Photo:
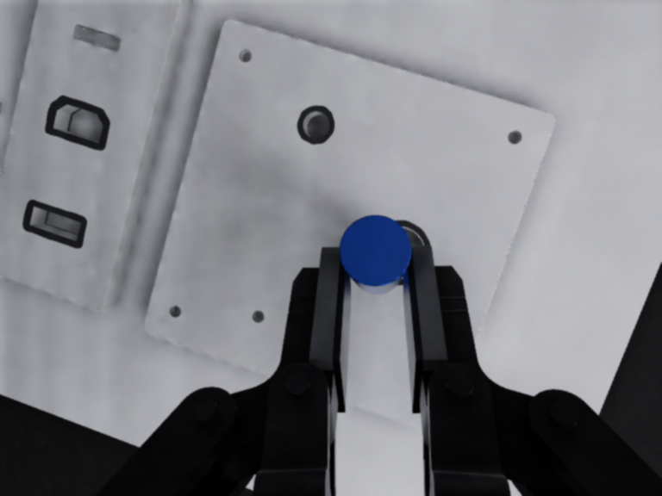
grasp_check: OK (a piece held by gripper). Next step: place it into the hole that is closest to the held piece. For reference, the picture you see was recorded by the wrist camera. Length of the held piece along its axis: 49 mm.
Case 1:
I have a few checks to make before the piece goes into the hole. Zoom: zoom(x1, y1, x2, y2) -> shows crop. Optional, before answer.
zoom(290, 210, 480, 400)
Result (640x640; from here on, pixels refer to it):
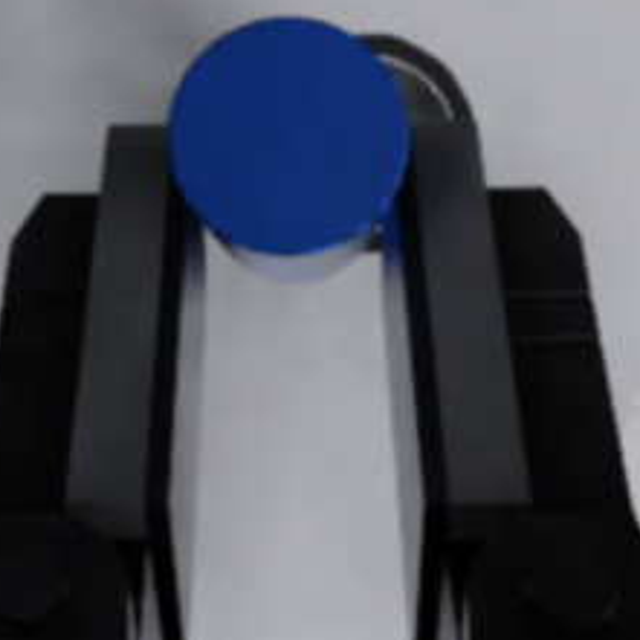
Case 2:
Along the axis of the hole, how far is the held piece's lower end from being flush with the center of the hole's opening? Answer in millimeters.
Hard to tell when looking along the axis: roughly 1 to 20 mm. A side view would settle it.
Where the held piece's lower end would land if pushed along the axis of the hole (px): (299, 184)
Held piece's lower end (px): (294, 197)
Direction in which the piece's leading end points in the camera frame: [0.09, 0.12, 0.99]
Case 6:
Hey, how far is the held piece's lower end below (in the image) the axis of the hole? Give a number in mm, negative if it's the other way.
+4.2
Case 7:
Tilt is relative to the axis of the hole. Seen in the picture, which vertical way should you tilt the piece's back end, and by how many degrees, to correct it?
Down, 13°
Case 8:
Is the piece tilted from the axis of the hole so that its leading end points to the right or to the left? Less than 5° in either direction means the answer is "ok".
ok
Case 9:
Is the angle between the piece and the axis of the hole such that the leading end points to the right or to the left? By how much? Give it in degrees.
2° left
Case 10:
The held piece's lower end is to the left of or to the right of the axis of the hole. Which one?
Left
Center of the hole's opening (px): (364, 143)
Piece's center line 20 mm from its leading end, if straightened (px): (281, 232)
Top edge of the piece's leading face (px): (295, 112)
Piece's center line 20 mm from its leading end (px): (292, 177)
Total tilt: 13°
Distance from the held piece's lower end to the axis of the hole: 7.5 mm
